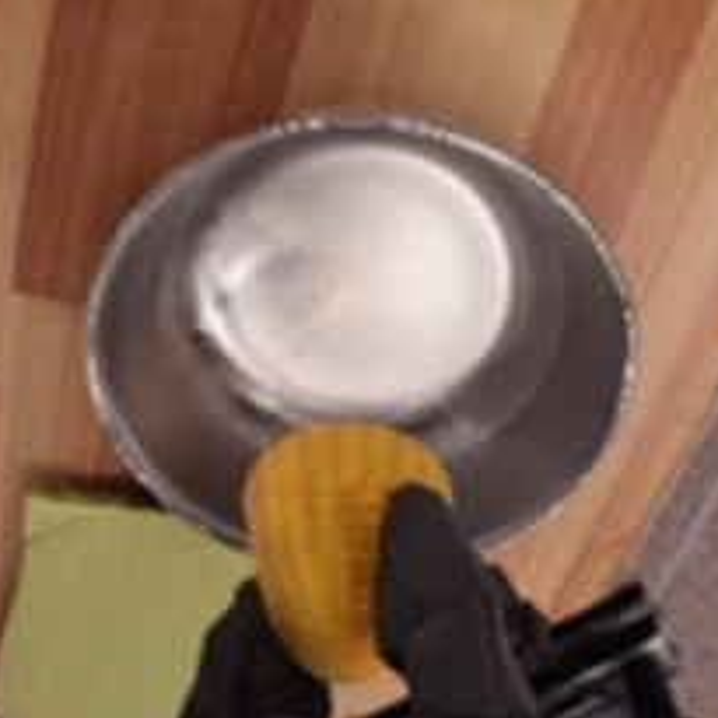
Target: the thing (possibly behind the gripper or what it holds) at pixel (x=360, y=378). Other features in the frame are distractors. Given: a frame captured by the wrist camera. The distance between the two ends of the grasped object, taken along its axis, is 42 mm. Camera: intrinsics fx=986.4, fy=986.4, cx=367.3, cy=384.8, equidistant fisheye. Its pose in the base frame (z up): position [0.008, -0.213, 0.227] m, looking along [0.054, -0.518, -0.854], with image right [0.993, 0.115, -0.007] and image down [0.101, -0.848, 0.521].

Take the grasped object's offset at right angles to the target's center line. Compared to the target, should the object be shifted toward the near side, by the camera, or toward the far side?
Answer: Toward the near side, 12.5 mm.
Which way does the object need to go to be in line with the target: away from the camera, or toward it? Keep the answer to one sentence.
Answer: It needs to go toward the camera.
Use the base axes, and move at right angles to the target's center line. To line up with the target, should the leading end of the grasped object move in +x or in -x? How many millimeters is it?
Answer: +x, 0.8 mm
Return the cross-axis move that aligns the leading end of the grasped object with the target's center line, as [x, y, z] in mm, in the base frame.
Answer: [0.8, 12.6, 0.0]
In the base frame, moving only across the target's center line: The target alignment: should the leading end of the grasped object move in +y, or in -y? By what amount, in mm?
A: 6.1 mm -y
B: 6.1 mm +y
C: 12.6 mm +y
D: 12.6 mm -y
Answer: C
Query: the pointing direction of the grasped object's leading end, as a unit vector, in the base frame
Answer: [-0.03, 0.05, -1.00]
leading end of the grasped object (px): (347, 505)
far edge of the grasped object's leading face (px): (345, 578)
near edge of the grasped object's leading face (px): (349, 422)
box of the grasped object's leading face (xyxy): [243, 423, 451, 578]
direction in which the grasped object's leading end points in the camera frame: [-0.02, -0.57, 0.82]
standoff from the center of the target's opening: 27.9 mm
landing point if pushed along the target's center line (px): (350, 426)
